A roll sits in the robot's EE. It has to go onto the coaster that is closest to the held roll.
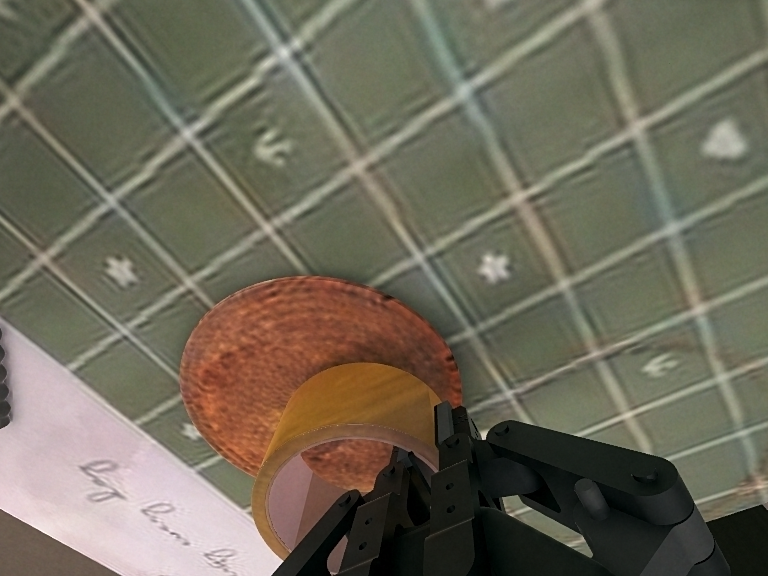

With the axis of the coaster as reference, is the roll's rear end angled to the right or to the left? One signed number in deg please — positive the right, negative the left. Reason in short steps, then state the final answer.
Leading end at (365, 437)
30 mm back along its center line: (361, 482)
If it were straight, that would be at (361, 488)
The difference has a component of 1.0 px to the left
At about 2.16 px/mm, that's 1.0 / 2.16 = 0.5 mm
Its rear end leans asin(0.5 / 30) = 1° that way, so its leading end points to the right
=> -1
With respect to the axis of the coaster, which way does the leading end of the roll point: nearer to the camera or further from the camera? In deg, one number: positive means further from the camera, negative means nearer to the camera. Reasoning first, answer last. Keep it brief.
If it were straight, the roll would be seen about 48° from end-on
It's seen about 41° from end-on
Its rear end leans 48 - 41 = 7° nearer to the camera, so its leading end points further from the camera
=> 7
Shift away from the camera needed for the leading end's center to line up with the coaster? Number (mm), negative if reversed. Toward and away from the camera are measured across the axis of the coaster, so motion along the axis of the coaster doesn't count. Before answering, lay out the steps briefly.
Leading end at (365, 437), coaster at (320, 406)
Gap along the axis ≈ 11.5 mm
Pushed straight on, it lands at (367, 420)
Its miss has a component of 7.0 px further from the camera
Scale that way ≈ 1.33 px/mm
Offset = 7.0 / 1.33 = 5.3 mm
=> -5.3
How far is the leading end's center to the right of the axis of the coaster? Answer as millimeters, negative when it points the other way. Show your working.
Leading end at (365, 437), coaster at (320, 406)
Gap along the axis ≈ 11.5 mm
Pushed straight on, it lands at (367, 420)
Its miss has a component of 48.1 px to the right
Scale that way ≈ 1.8 px/mm
Offset = 48.1 / 1.8 = 26.7 mm
=> 26.7
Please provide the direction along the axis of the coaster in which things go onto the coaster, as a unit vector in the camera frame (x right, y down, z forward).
[0.03, -0.45, 0.89]
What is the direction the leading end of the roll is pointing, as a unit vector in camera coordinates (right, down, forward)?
[0.02, -0.32, 0.95]
